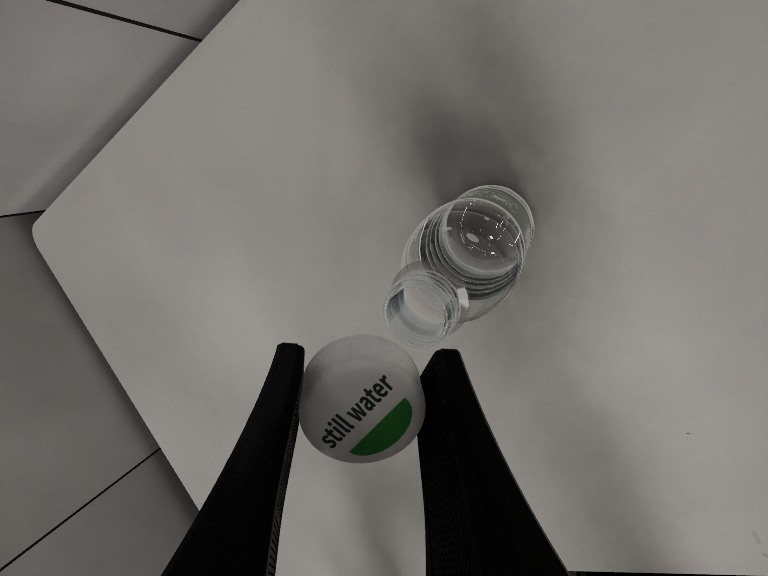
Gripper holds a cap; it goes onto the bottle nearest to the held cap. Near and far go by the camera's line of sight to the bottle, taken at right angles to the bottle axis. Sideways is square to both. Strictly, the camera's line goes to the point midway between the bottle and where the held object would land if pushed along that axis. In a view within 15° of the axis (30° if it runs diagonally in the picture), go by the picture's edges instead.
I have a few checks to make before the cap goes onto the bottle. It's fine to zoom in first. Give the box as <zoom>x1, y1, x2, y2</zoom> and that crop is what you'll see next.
<zoom>260, 230, 500, 470</zoom>
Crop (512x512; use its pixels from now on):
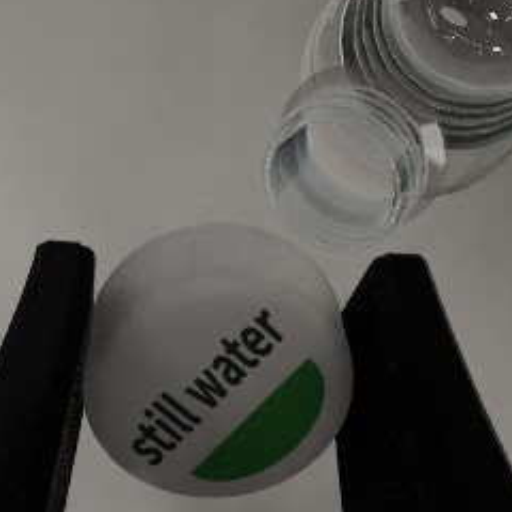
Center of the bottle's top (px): (329, 185)
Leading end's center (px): (217, 333)
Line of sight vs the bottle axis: 30°
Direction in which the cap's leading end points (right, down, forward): [-0.08, -0.35, 0.93]
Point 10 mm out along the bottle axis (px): (308, 210)
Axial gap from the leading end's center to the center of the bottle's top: 42 mm
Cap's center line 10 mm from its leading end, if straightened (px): (178, 379)
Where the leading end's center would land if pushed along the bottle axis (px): (326, 199)

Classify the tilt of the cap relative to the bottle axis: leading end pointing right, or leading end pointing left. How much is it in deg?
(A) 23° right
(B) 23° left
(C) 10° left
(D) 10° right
B

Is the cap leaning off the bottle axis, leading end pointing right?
No

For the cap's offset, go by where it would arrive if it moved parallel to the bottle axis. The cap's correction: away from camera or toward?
Toward the camera.

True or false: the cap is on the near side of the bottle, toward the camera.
False
